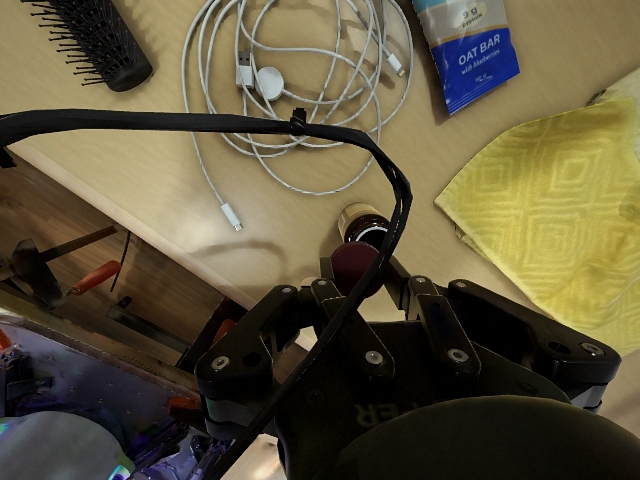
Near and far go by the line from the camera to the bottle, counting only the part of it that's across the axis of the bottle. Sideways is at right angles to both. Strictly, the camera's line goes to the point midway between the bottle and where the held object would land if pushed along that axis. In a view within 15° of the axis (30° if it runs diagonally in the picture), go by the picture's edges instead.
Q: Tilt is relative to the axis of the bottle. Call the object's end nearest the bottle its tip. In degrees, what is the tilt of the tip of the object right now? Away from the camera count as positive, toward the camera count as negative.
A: +6°
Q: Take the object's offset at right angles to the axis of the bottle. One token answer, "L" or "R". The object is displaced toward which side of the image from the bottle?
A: L
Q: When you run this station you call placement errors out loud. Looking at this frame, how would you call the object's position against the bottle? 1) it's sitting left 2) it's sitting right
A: 1
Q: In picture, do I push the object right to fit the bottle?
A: Yes
